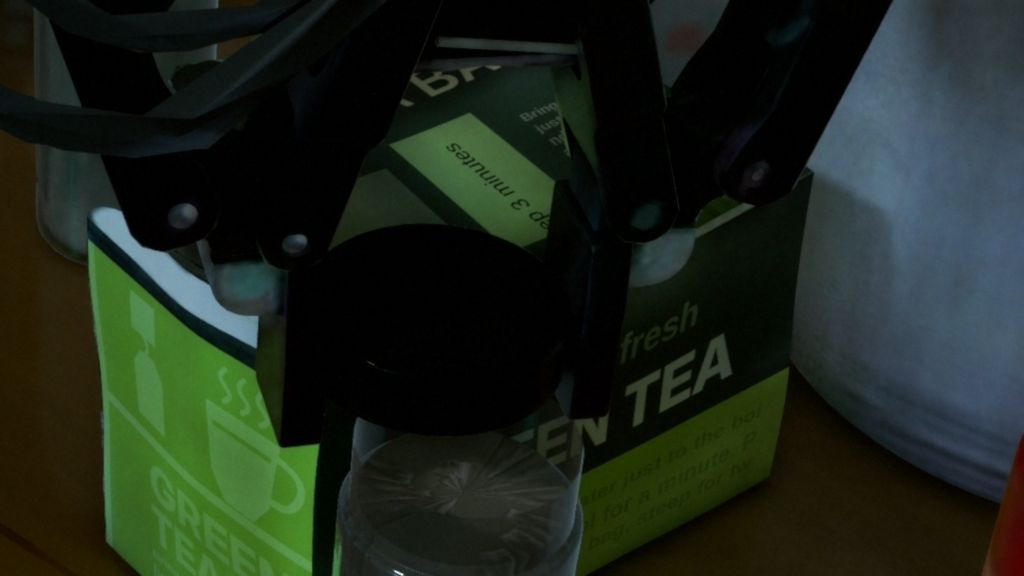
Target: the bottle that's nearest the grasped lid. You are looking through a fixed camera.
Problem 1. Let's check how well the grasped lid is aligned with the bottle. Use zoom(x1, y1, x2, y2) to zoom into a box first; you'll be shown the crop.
zoom(170, 86, 660, 576)
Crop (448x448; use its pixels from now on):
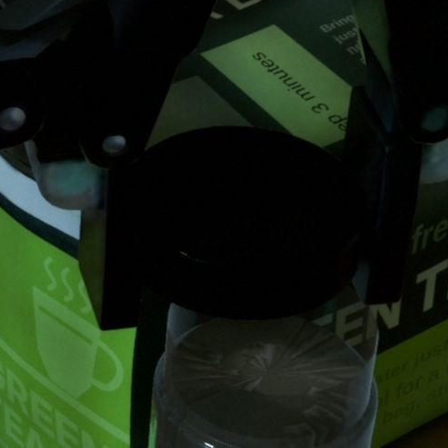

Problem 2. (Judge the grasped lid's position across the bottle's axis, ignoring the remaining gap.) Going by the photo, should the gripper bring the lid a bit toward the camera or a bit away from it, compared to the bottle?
A bit toward the camera, 9.9 mm.

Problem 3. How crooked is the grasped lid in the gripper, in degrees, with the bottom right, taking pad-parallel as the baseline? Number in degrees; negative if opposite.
0

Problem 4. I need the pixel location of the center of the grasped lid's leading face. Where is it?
[239, 245]

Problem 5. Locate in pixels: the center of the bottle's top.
[267, 373]

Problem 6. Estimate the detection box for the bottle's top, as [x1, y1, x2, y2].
[170, 310, 364, 439]

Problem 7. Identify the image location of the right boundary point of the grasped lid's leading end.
[359, 258]

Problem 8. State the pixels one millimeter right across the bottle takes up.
5.3

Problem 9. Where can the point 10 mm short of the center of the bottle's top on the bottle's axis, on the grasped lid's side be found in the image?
[272, 332]

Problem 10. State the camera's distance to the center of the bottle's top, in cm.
43.0 cm

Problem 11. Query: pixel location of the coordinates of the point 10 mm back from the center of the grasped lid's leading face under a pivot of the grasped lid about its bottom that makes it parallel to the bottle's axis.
[244, 202]

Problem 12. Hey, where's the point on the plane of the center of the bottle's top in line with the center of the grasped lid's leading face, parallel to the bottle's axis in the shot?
[230, 335]
